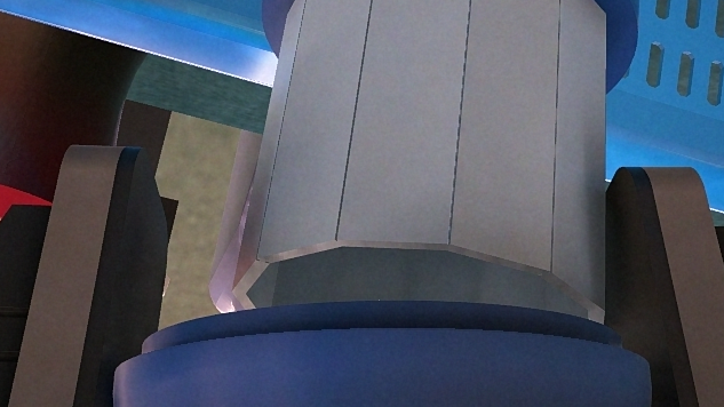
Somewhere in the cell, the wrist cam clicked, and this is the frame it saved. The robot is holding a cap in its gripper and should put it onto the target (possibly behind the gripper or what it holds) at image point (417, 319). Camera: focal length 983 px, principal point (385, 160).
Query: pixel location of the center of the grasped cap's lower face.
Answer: (382, 353)

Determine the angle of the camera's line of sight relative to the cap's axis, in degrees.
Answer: 80 degrees

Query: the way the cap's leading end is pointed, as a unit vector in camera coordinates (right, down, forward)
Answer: [-0.01, -0.93, 0.36]

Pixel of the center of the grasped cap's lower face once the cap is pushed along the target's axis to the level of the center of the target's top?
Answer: (392, 264)

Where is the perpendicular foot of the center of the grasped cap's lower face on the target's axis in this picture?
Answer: (409, 400)

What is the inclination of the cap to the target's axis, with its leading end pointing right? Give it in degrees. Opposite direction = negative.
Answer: -7

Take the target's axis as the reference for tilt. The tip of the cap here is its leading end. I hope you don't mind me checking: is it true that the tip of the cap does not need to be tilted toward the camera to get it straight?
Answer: Yes

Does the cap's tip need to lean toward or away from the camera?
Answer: It needs to lean away from the camera.

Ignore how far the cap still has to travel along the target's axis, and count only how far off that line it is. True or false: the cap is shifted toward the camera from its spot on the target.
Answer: True
